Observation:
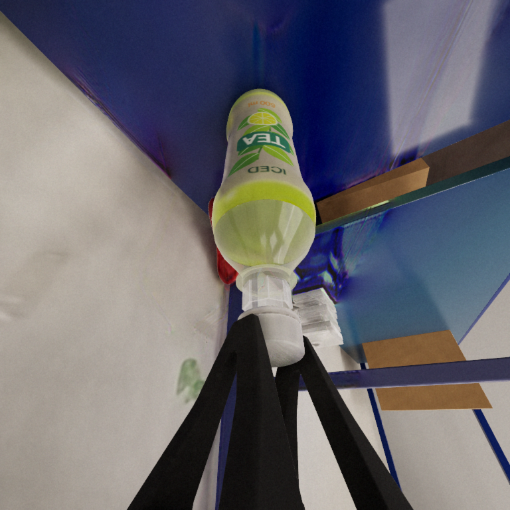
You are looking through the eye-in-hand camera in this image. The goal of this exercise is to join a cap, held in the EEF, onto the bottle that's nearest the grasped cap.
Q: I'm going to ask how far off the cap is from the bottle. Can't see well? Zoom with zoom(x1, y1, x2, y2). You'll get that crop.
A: zoom(220, 270, 330, 380)
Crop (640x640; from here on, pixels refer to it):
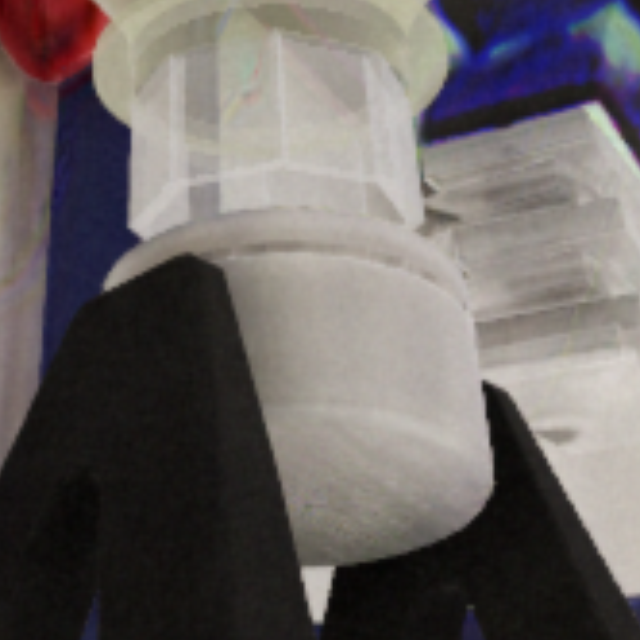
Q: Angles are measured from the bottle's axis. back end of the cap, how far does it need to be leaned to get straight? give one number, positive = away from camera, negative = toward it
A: +9°
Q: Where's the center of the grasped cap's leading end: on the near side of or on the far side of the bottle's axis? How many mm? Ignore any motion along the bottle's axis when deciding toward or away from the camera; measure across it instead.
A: far side, 4.8 mm
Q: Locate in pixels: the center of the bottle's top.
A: (277, 225)
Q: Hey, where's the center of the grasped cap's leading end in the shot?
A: (283, 307)
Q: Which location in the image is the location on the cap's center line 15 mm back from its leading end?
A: (291, 491)
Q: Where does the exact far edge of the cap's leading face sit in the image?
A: (287, 390)
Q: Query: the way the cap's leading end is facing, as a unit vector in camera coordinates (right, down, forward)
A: [0.01, -0.70, 0.72]
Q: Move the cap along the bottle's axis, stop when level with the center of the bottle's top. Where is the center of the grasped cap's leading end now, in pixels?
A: (280, 246)
